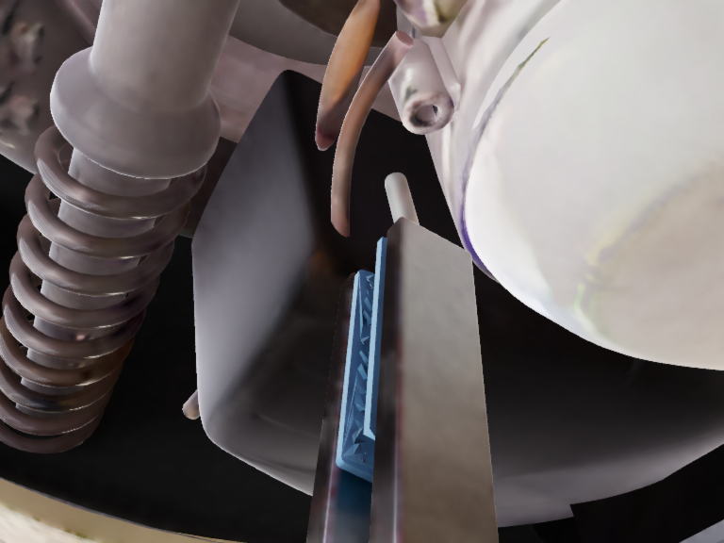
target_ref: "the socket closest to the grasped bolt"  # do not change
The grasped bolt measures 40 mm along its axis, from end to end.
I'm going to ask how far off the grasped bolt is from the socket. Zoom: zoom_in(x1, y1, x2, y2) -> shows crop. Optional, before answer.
zoom_in(300, 60, 490, 250)
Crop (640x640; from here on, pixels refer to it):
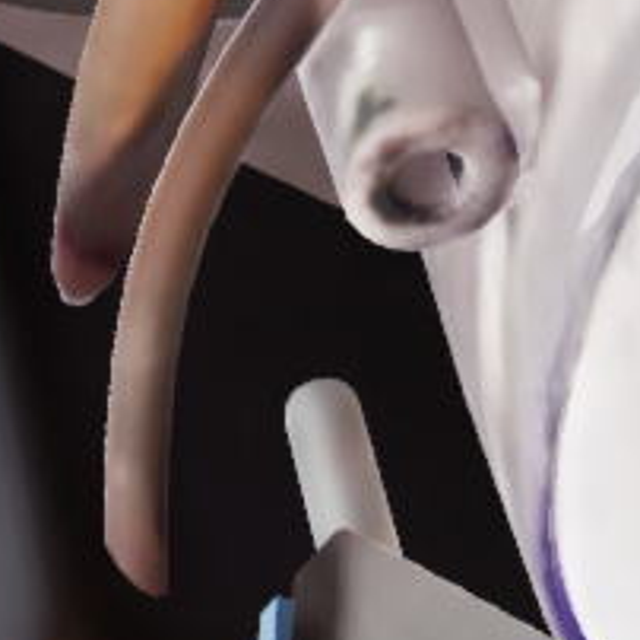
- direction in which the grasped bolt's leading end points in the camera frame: [-0.14, -0.71, 0.69]
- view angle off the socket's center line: 43.9°
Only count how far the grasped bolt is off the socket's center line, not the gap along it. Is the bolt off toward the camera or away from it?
away
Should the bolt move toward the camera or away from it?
toward
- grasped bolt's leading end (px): (320, 404)
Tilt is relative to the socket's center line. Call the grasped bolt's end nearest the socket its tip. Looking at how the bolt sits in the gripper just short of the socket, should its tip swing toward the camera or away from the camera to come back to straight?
Its tip should swing 7.5° toward the camera.
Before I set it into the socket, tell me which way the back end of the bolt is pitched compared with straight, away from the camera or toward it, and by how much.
Toward the camera by 7.5°
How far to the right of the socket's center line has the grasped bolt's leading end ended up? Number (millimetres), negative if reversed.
-14
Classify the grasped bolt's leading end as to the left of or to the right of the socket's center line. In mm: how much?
left, 14 mm
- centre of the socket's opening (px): (432, 184)
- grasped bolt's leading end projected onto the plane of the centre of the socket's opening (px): (279, 266)
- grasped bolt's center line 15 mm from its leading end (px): (353, 529)
